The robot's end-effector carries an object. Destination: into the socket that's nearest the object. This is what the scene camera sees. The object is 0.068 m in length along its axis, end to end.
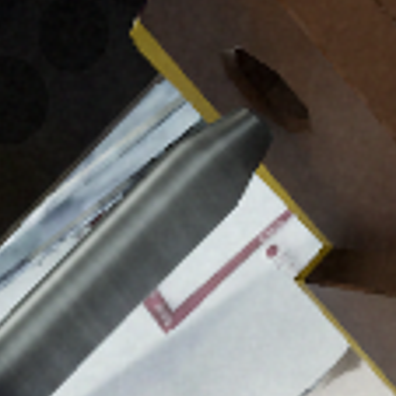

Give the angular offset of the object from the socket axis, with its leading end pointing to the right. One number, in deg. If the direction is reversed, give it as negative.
1
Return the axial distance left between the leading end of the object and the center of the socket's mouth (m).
0.001 m
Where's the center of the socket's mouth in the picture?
(266, 90)
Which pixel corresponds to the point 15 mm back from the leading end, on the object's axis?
(124, 257)
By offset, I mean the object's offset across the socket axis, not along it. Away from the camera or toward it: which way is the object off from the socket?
away
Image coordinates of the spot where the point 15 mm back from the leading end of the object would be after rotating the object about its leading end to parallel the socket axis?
(131, 257)
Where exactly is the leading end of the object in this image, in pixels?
(258, 120)
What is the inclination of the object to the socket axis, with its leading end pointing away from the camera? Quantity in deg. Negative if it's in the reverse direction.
-8
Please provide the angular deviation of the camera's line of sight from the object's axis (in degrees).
80°
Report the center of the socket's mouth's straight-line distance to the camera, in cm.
18.6 cm
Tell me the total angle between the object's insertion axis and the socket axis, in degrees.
8°
